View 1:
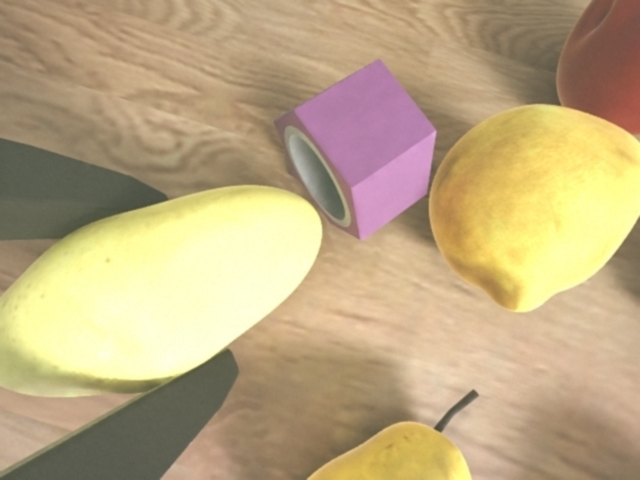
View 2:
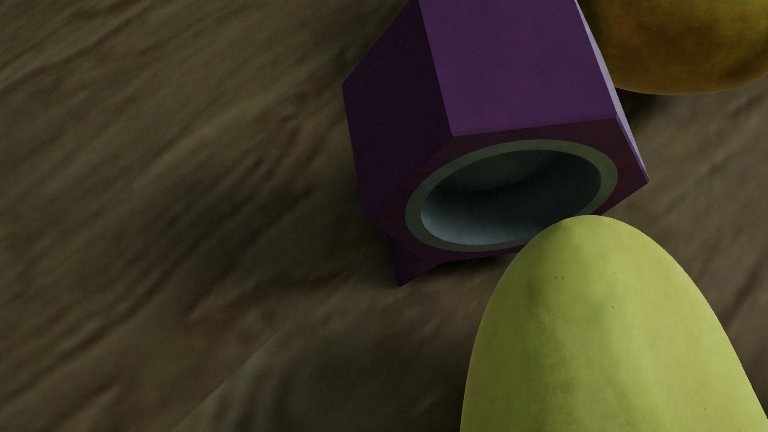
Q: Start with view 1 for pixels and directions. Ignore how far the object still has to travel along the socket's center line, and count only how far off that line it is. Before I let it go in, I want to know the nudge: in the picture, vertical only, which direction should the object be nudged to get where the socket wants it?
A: Up
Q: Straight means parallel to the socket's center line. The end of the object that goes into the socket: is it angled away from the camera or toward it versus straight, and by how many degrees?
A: Toward the camera, 8°
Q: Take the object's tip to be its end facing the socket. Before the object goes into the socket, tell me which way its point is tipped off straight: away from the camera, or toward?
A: Toward
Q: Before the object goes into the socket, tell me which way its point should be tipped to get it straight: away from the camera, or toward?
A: Away
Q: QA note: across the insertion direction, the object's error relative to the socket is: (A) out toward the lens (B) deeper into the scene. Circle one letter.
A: A
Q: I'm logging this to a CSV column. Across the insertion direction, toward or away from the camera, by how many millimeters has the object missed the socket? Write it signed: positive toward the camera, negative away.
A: 5.7
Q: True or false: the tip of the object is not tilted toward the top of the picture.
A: True
